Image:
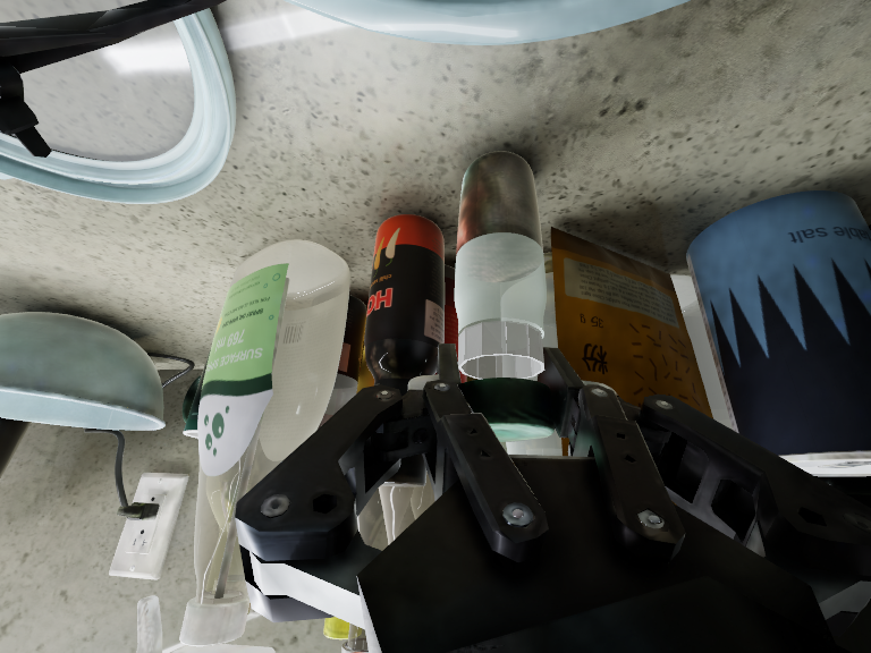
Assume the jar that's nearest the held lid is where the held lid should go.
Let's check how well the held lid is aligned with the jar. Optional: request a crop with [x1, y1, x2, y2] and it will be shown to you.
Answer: [450, 300, 610, 460]
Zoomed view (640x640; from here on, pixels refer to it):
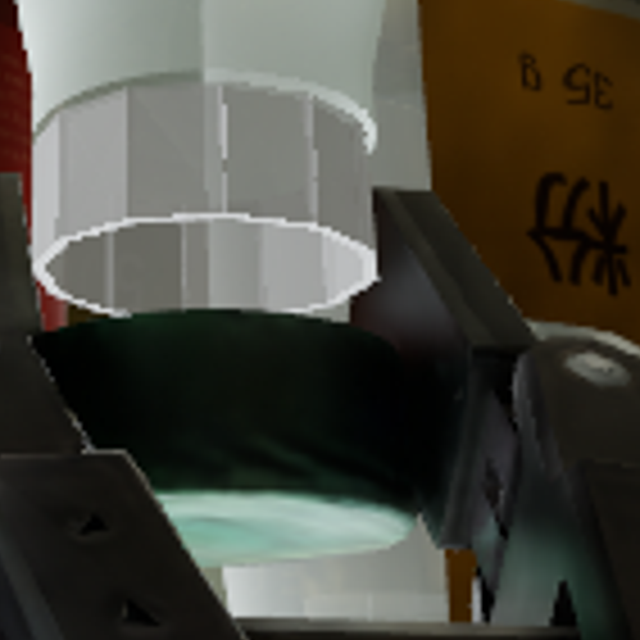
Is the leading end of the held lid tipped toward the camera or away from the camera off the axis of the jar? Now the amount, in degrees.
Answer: Away, 1°
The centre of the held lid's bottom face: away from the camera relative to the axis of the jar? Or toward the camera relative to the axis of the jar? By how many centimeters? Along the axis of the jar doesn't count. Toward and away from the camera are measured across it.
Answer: Away, 0.3 cm
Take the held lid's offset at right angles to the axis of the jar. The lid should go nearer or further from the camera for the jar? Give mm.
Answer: Nearer, 3 mm.
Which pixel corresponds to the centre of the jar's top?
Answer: [203, 273]
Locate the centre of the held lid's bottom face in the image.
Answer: [198, 367]
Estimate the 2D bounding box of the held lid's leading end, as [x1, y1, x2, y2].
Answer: [2, 303, 401, 417]
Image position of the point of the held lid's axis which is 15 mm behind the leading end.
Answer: [206, 512]
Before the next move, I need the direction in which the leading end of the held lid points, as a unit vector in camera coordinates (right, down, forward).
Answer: [0.02, -0.90, 0.43]
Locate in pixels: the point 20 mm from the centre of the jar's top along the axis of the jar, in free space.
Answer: [208, 463]
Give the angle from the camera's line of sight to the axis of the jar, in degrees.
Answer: 72°
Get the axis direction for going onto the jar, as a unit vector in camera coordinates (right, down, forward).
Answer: [0.05, -0.91, 0.42]
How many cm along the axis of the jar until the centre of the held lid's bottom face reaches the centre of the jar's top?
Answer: 0.9 cm
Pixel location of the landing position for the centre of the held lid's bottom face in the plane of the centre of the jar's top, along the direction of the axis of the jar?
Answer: [196, 282]
